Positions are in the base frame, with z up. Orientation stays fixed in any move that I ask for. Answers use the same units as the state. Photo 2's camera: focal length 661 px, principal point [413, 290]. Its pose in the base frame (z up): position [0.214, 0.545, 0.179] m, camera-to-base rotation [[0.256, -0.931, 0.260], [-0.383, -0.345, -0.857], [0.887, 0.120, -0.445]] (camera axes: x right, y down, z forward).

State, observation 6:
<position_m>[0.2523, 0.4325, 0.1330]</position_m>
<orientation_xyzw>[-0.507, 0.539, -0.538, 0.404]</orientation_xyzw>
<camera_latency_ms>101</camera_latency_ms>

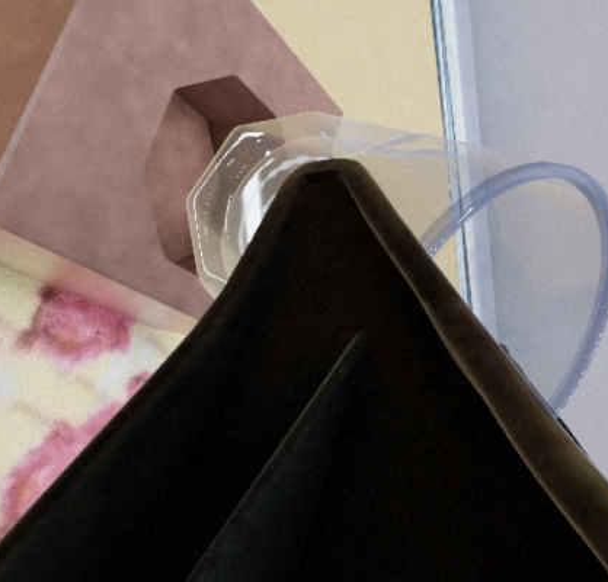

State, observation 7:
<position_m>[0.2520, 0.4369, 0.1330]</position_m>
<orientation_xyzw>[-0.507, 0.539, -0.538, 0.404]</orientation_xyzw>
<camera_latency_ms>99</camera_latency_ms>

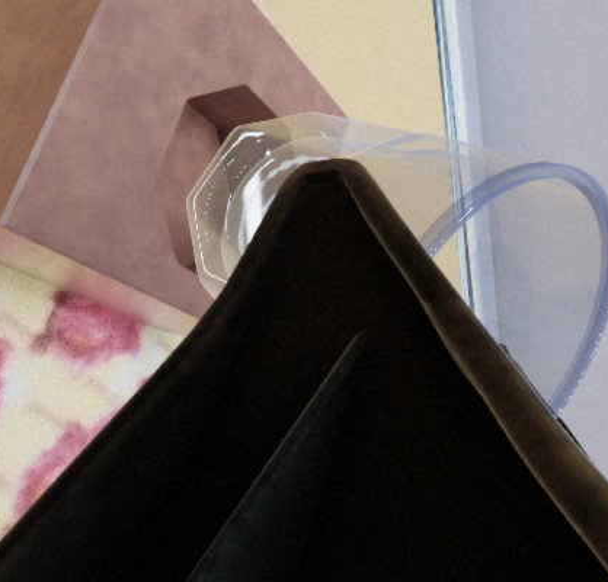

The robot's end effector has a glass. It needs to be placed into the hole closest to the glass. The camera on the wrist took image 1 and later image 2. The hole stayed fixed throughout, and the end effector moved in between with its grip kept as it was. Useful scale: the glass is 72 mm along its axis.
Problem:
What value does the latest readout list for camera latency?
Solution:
99 ms
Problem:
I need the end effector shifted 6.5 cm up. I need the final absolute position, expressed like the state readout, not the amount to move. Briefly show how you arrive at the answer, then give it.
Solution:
Now at [0.2520, 0.4369, 0.1330]
Move by [0.0000, 0.0000, 0.0650]
x: 0.2520 + 0.0000 = 0.2520
y: 0.4369 + 0.0000 = 0.4369
z: 0.1330 + 0.0650 = 0.1980
So: [0.2520, 0.4369, 0.1980]
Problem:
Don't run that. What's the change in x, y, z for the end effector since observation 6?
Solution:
[-0.0003, 0.0044, 0.0000]
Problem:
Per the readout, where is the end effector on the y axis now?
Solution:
0.4369
